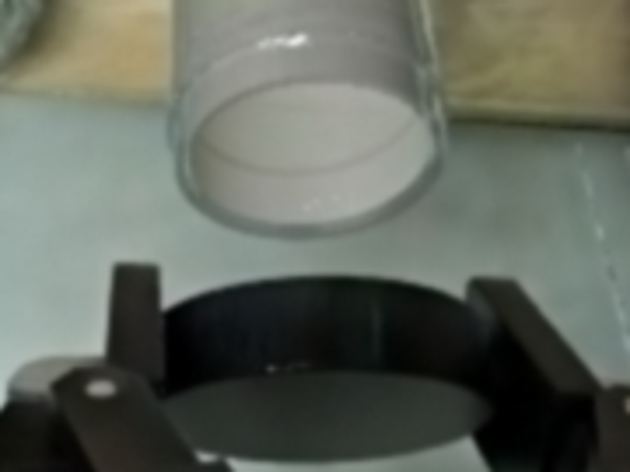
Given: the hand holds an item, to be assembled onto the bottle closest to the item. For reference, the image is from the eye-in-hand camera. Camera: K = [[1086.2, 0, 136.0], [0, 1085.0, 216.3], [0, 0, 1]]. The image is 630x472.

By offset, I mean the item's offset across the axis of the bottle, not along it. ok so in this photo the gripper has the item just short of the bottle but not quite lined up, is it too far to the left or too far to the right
too far to the left

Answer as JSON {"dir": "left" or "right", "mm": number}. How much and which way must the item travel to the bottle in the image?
{"dir": "right", "mm": 1.9}

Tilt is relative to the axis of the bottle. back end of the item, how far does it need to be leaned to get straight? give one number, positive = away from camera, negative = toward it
-8°
